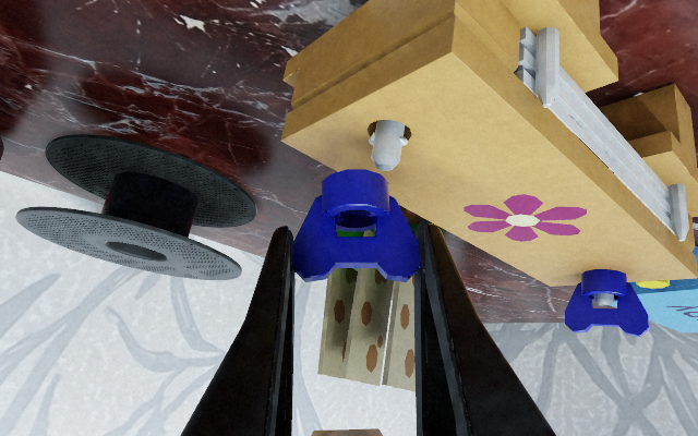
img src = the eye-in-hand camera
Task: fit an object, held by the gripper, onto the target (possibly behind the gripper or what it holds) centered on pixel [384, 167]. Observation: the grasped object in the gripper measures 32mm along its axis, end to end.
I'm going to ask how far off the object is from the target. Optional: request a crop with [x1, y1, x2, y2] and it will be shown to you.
[260, 130, 420, 290]
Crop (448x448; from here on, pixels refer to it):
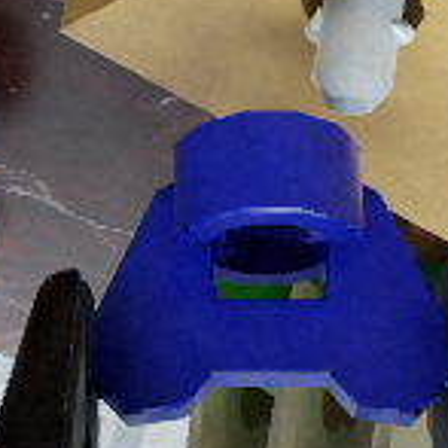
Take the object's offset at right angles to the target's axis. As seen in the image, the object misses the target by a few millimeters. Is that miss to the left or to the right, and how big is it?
To the left, 8.4 mm
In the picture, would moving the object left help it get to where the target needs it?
No
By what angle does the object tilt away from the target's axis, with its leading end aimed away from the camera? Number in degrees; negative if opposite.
3
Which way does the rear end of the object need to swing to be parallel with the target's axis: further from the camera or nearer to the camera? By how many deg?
Further, 3 deg
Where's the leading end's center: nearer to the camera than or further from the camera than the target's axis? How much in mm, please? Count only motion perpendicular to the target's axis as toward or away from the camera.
Further, 3.7 mm
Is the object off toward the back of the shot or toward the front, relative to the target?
Toward the back
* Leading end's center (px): (266, 152)
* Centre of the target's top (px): (348, 106)
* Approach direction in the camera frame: [0.16, -0.92, 0.35]
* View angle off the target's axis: 63 deg
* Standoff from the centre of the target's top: 5.6 mm
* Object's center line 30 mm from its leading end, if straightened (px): (222, 403)
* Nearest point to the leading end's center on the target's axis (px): (341, 150)
